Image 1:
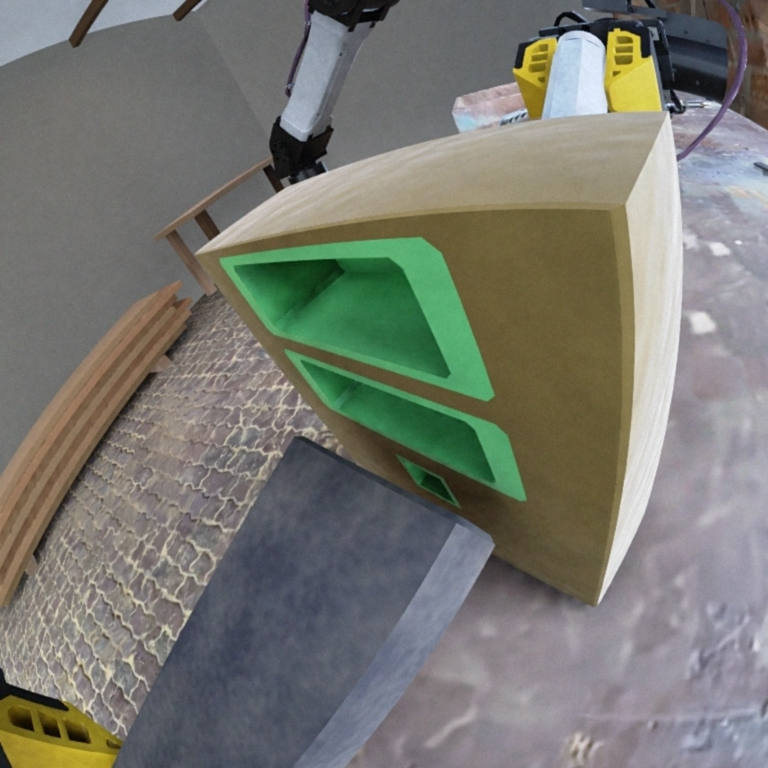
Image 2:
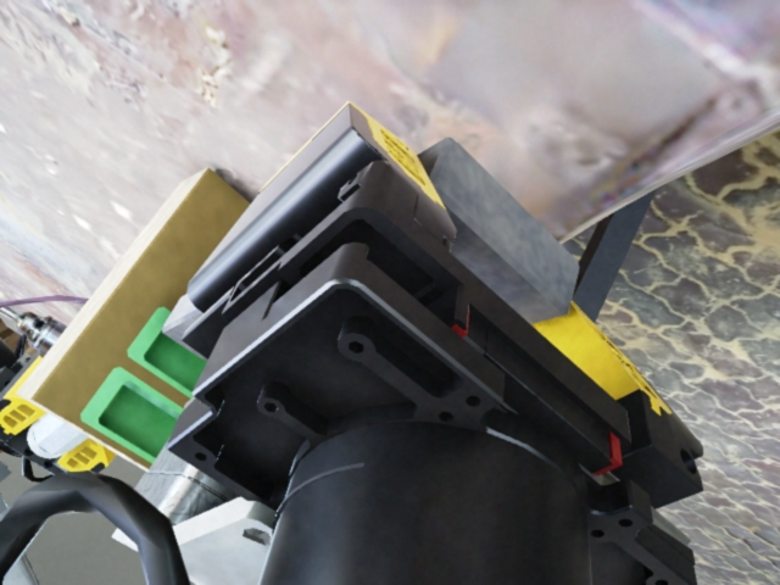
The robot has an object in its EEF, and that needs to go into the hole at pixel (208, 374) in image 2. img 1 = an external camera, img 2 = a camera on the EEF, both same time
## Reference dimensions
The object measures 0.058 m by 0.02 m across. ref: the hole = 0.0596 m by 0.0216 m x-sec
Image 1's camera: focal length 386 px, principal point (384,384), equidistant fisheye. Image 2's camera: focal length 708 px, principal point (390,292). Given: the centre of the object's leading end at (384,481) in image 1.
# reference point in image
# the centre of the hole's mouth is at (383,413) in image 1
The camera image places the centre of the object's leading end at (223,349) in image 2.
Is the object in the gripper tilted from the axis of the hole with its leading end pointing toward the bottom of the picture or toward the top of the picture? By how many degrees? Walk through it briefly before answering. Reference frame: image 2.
Leading end at (223,349)
50 mm back along its center line: (279,326)
If it were straight, that would be at (272,350)
The difference has a component of 25.0 px toward the top of the picture
At about 2.51 px/mm, that's 25.0 / 2.51 = 10.0 mm
Its rear end leans asin(10.0 / 50) = 12° that way, so its leading end points toward the bottom of the picture
Answer: 12 degrees down

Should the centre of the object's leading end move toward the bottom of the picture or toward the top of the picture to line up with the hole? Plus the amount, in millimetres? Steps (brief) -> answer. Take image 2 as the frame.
Leading end at (223,349), hole at (208,374)
Gap along the axis ≈ 11.4 mm
Pushed straight in, it lands at (213,349)
Its miss has a component of 25.4 px toward the top of the picture
Scale that way ≈ 2.16 px/mm
Offset = 25.4 / 2.16 = 11.8 mm
Answer: 11.8 mm down

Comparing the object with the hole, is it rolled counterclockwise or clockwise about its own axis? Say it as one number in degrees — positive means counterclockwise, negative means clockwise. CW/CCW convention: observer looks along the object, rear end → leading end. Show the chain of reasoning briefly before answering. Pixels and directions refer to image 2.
Across its leading end, its midline runs from (170,313) to (272,383)
Matched to the hole, that would run from (170,312) to (272,384)
So it's rolled about 1° counterclockwise
Answer: +1

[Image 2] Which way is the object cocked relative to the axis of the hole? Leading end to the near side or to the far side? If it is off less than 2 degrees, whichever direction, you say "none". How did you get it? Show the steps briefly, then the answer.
Leading end at (223,349)
50 mm back along its center line: (279,326)
If it were straight, that would be at (272,350)
The difference has a component of 6.2 px to the far side
At about 2.27 px/mm, that's 6.2 / 2.27 = 2.7 mm
Its rear end leans asin(2.7 / 50) = 3° that way, so its leading end points to the near side
Answer: near side
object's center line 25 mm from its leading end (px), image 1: (333,569)
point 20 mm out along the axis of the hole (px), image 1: (327,477)
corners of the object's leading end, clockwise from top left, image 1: (294,430), (467,518), (500,540), (338,459)
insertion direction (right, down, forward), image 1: [0.63, -0.70, 0.35]
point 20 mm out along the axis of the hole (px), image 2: (225,376)
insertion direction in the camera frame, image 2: [-0.58, 0.06, 0.81]
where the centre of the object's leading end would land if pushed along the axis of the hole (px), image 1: (413,446)

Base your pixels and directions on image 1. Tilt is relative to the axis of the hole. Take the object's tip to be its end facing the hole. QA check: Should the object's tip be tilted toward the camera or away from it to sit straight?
The tip should be tilted 6° away from the camera.

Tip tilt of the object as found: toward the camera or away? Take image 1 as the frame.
As found, the tip is tilted 6° toward the camera.
